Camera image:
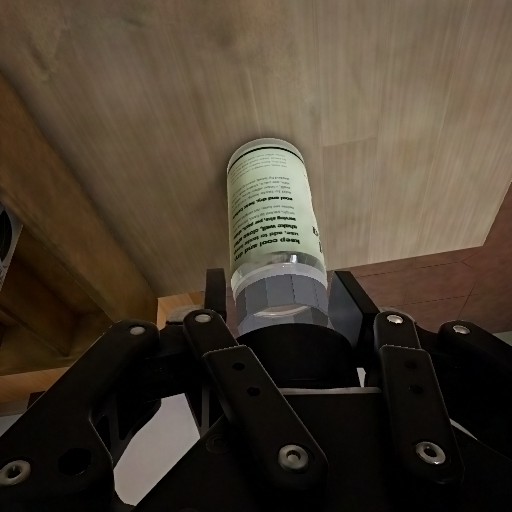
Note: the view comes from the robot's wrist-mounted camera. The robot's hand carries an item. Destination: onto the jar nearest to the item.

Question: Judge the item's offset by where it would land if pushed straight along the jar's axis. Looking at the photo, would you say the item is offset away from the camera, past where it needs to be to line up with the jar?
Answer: No

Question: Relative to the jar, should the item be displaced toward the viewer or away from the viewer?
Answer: Away from the viewer

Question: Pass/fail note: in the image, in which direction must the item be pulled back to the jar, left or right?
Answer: Right

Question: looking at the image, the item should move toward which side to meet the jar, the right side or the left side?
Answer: the right side

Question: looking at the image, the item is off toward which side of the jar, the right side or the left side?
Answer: the left side

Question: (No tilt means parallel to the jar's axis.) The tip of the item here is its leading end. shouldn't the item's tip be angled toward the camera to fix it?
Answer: yes

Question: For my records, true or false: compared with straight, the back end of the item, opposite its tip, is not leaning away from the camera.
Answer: True

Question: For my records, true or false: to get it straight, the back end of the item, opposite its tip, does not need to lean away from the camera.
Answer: False
